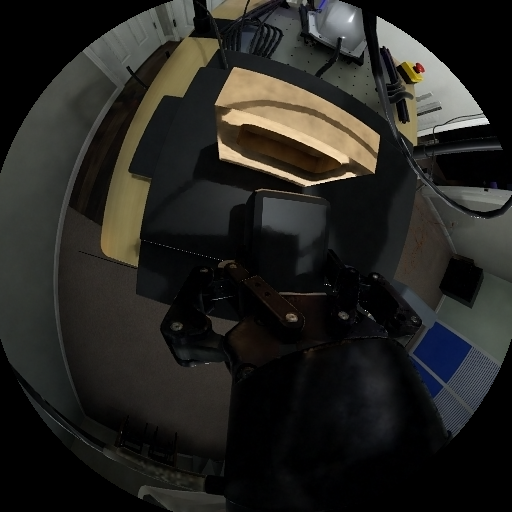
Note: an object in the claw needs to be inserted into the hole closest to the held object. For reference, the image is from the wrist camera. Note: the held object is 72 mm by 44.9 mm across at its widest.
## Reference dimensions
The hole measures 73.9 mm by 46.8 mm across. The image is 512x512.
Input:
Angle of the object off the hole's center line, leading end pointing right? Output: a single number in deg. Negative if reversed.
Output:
-13
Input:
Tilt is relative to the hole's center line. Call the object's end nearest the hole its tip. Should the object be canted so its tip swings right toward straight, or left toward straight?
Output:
Right
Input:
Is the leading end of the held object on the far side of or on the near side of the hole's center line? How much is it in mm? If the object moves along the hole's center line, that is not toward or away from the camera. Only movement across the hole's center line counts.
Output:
39.9 mm to the far side
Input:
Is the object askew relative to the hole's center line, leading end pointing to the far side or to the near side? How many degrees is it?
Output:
3 deg to the far side
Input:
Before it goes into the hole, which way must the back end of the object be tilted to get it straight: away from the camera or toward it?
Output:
The back end must be tilted 3° away from the camera.
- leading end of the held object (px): (288, 195)
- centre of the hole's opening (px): (286, 151)
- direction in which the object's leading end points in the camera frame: [0.06, -0.99, -0.14]
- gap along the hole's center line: 25.7 mm
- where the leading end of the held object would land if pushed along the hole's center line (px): (295, 170)
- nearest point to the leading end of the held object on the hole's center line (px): (277, 183)
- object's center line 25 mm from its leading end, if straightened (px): (280, 221)
